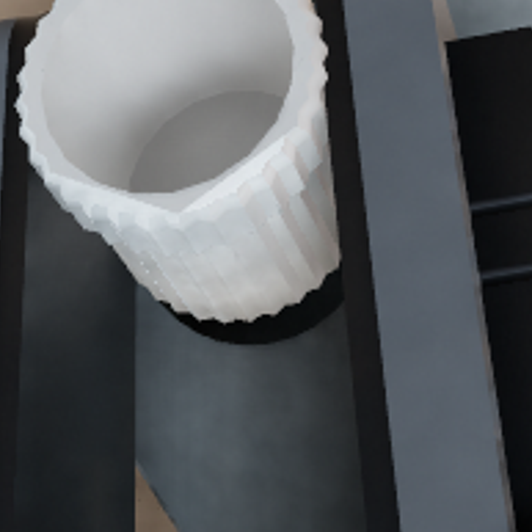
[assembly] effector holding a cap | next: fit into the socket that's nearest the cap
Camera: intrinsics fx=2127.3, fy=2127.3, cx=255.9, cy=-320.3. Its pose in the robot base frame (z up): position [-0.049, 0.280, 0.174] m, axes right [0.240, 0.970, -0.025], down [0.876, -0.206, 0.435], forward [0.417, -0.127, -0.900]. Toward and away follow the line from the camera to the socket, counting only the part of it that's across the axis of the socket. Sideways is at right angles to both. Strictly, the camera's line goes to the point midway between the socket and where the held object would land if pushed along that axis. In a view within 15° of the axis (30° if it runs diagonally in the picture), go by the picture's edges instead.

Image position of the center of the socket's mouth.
(253, 218)
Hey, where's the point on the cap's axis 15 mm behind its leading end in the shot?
(180, 93)
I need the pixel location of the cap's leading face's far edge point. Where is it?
(182, 105)
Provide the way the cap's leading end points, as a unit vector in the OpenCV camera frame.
[0.22, 0.60, 0.77]
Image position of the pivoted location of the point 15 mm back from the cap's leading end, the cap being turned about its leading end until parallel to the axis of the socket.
(191, 120)
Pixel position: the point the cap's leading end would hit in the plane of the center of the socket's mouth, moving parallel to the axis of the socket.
(284, 274)
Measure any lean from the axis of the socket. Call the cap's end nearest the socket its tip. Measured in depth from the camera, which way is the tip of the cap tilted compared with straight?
Toward the camera
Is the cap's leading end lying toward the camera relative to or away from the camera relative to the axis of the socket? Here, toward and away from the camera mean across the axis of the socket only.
toward
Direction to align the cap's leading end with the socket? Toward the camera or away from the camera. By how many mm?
away, 4.6 mm
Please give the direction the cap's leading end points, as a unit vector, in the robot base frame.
[0.90, 0.00, -0.43]
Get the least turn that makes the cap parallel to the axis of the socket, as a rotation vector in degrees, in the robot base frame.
[-1, 7, -2]
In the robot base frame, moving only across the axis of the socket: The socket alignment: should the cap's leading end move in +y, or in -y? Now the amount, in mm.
-y, 1.7 mm
